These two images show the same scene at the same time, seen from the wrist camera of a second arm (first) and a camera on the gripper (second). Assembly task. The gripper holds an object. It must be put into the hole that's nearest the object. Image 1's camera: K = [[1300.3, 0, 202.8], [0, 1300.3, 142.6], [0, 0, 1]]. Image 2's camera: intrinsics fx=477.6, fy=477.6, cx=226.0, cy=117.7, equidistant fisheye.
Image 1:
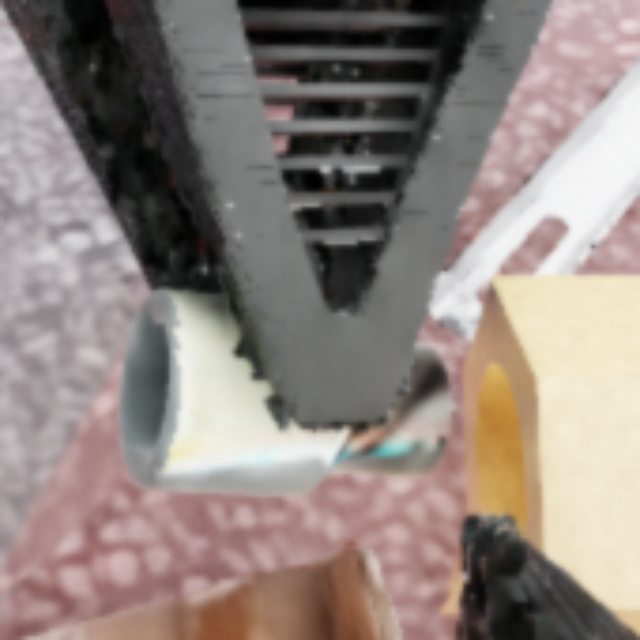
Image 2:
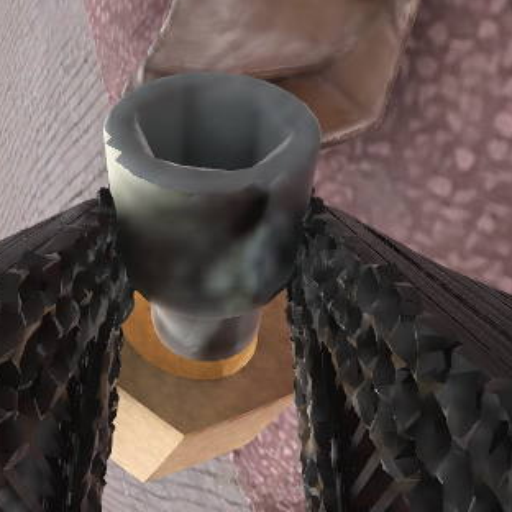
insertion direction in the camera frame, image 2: [-0.37, 0.83, 0.41]
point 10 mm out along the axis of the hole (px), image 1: (430,472)
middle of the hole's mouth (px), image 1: (498,472)
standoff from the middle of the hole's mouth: 11.0 mm
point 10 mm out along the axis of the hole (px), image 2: (205,286)
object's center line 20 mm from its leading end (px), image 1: (297,399)
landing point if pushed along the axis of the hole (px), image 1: (496,409)
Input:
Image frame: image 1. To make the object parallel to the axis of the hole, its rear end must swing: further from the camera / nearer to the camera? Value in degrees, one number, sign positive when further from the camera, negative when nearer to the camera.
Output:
+20
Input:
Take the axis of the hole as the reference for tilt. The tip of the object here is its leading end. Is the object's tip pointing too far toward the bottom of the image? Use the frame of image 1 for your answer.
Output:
Yes
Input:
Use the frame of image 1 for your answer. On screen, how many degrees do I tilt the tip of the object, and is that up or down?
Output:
4°, up
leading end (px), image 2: (206,317)
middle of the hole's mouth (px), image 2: (188,315)
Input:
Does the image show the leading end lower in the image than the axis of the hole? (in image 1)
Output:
no
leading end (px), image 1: (421,410)
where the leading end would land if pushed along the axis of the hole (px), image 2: (186,349)
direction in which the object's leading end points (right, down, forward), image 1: [0.94, 0.14, 0.31]
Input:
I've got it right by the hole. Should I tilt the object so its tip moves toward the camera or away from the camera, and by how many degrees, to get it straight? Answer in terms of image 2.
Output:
Tip toward the camera, 12°
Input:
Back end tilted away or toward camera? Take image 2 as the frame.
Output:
toward
